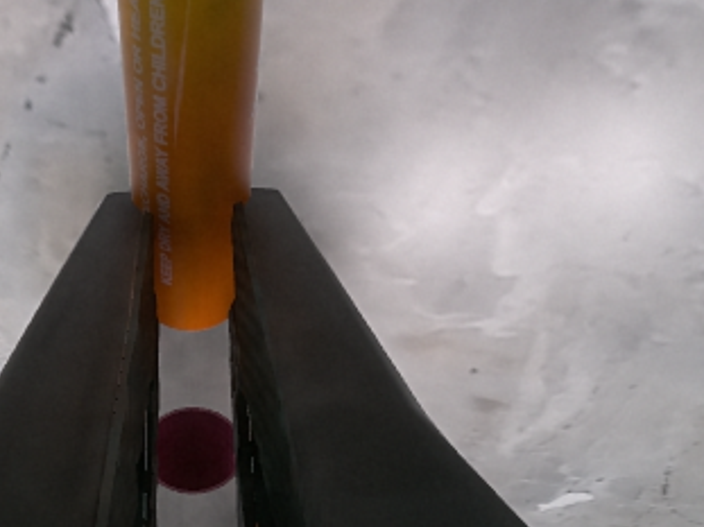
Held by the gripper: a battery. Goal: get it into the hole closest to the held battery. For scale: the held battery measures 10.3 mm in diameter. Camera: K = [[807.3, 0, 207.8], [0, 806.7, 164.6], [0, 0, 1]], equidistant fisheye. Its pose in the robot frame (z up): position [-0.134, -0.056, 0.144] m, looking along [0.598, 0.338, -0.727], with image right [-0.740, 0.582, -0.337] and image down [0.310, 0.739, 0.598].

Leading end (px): x=190, y=298
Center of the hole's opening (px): x=192, y=449
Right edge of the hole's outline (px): x=240, y=448
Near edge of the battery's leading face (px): x=191, y=340
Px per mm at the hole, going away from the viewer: 6.9
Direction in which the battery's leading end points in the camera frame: [-0.01, 0.72, 0.69]
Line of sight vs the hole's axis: 30°
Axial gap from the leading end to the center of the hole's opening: 26 mm
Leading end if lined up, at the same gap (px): x=190, y=316
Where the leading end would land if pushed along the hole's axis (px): x=193, y=433

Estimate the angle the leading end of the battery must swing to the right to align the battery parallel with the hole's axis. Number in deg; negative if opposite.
0

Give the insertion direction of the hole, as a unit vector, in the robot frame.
[0.62, 0.78, 0.00]

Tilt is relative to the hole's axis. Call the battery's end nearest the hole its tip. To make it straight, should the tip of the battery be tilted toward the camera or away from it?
The tip should be tilted 4° toward the camera.

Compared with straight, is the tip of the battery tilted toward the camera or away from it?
The tip is tilted 4° away from the camera.

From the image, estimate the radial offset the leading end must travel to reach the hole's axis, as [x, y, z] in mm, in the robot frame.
[-0.6, 0.5, 2.2]

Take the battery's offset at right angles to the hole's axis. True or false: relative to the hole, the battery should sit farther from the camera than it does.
False

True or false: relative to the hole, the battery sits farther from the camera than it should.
True

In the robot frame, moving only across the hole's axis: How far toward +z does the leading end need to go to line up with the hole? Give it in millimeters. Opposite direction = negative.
2
